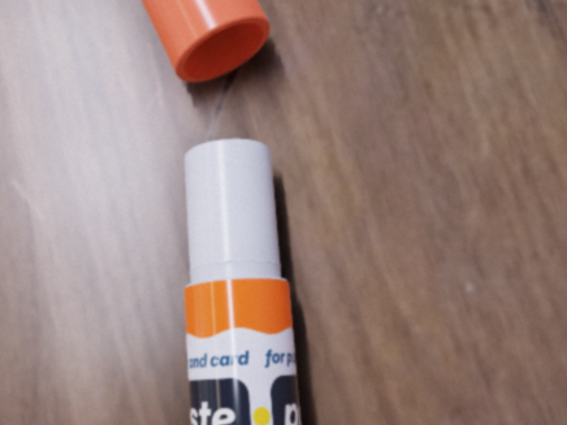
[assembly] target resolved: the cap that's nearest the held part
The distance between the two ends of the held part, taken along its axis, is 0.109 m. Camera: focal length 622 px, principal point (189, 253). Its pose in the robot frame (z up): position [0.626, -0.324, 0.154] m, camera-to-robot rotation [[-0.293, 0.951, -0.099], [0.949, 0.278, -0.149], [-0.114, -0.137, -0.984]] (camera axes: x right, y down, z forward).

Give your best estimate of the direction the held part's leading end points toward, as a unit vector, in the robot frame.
[-0.93, -0.35, -0.06]
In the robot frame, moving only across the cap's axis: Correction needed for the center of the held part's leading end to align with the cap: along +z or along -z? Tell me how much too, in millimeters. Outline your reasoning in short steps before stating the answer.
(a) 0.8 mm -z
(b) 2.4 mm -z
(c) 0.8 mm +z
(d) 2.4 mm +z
Move right ≈ 10.0 mm, along [-0.66, 0.74, 0.11]
Move to the far side ≈ -1.3 mm, along [-0.08, 0.08, -0.99]
z: 10.0 × 0.11 + -1.3 × -0.99 = 2.4 mm
Answer: d
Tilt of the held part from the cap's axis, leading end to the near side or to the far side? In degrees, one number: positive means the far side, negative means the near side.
+6
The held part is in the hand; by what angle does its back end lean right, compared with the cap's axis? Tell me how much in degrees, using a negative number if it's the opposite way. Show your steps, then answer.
Leading end at (227, 154)
50 mm back along its center line: (241, 367)
If it were straight, that would be at (320, 347)
The difference has a component of 77.8 px left
At about 4.45 px/mm, that's 77.8 / 4.45 = 17.5 mm
Its back end leans asin(17.5 / 50) = 20° that way, so its leading end points right
Answer: -20
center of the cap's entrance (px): (223, 52)
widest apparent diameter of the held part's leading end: 86 px
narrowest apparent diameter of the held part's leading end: 30 px
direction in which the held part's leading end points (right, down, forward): [-0.05, -0.98, 0.20]
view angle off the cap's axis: 65°
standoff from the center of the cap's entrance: 22.8 mm
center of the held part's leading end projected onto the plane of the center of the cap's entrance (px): (188, 74)
